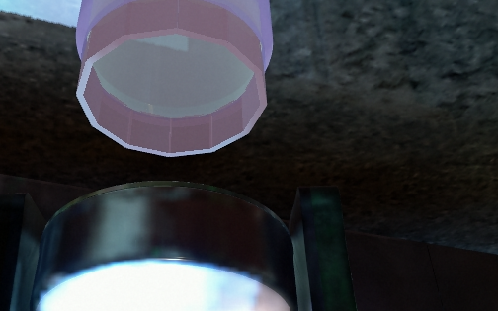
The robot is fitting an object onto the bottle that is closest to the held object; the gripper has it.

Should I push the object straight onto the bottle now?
No. Move the object 0.007 m to the near side. Then guide it straight on.
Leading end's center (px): (168, 250)
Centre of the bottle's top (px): (172, 99)
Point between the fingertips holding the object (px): (167, 196)
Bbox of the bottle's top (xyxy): [78, 28, 266, 156]
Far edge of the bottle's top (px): (170, 156)
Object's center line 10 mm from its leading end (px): (166, 303)
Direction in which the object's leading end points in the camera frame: [-0.02, -0.75, 0.66]
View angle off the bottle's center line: 48°
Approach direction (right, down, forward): [-0.02, -0.75, 0.66]
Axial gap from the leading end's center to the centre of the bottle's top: 0.031 m
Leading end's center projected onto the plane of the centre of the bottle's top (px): (174, 121)
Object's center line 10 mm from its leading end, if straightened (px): (166, 303)
